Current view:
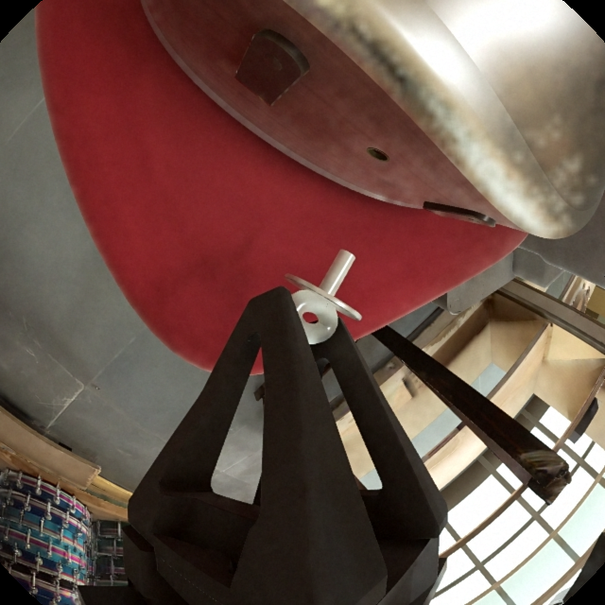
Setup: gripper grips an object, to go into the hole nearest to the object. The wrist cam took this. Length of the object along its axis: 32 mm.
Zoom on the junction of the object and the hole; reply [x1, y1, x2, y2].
[260, 90, 510, 340]
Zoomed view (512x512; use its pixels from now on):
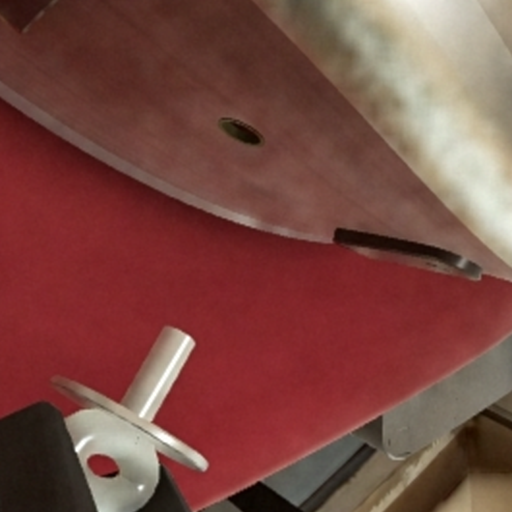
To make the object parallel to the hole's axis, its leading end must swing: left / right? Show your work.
Leading end at (179, 335)
20 mm back along its center line: (115, 447)
If it were straight, that would be at (122, 447)
The difference has a component of 7.1 px left
At about 6.4 px/mm, that's 7.1 / 6.4 = 1.1 mm
Its tail end leans asin(1.1 / 20) = 3° that way, so its leading end points right
Answer: left
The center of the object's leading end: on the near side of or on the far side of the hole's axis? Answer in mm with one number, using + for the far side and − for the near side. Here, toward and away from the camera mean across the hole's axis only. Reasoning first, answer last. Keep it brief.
Leading end at (179, 335), hole at (240, 134)
Gap along the axis ≈ 33.0 mm
Pushed straight in, it lands at (267, 154)
Its miss has a component of 6.3 px to the far side
Scale that way ≈ 2.17 px/mm
Offset = 6.3 / 2.17 = 2.9 mm
Answer: 2.9
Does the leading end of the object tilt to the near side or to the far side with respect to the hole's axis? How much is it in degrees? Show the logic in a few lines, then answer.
If it were straight, the object would be seen about 90° from end-on
It's seen about 76° from end-on
Its tail end leans 90 - 76 = 14° to the near side, so its leading end points to the far side
Answer: 14° to the far side
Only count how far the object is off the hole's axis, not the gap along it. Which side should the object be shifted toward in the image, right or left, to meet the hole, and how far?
Left, 5.2 mm
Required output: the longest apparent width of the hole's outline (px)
41
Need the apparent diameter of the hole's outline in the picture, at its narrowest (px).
14
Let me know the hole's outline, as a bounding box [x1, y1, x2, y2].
[222, 122, 259, 144]
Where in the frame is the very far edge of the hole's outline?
(238, 140)
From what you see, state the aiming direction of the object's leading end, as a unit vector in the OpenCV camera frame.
[0.50, -0.87, 0.01]
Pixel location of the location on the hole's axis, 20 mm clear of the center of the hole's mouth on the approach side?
(186, 243)
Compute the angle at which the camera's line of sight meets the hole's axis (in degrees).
69
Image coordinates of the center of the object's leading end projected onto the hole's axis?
(149, 320)
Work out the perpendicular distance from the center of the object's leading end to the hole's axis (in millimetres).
5.9
